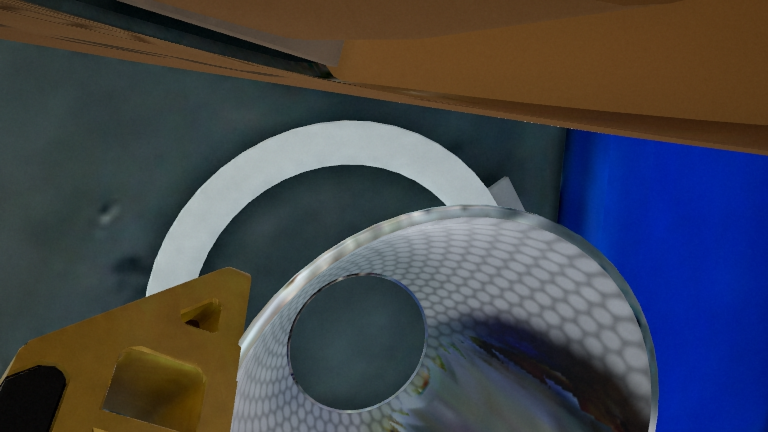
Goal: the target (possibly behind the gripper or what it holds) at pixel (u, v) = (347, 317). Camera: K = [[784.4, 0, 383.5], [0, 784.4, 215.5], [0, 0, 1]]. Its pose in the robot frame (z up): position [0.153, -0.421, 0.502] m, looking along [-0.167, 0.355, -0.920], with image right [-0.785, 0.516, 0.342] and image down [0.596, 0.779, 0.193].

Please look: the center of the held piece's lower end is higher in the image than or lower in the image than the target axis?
Higher

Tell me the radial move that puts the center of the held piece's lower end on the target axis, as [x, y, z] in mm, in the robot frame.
[-2.4, 3.1, 0.0]

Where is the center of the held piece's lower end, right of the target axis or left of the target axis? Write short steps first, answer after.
Leading end at [359, 344], target at [347, 317]
Gap along the axis ≈ 19.5 mm
Pushed straight in, it lands at [332, 314]
Its miss has a component of 15.5 px left
Scale that way ≈ 4.24 px/mm
Offset = 15.5 / 4.24 = 3.7 mm
Answer: Left

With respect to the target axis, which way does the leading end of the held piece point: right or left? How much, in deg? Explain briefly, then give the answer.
Leading end at [359, 344]
30 mm back along its center line: [414, 407]
If it were straight, that would be at [415, 404]
The difference has a component of 0.8 px left
At about 5.56 px/mm, that's 0.8 / 5.56 = 0.1 mm
Its rear end leans asin(0.1 / 30) = 0° that way
Answer: 0°

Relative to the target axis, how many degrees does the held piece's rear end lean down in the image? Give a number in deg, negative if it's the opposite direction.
1

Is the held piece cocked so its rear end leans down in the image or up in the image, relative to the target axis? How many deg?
Down, 1°

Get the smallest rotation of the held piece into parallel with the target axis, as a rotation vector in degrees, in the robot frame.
[1, -1, 0]
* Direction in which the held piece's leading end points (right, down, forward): [-0.34, -0.21, 0.92]
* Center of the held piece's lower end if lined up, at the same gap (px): [376, 347]
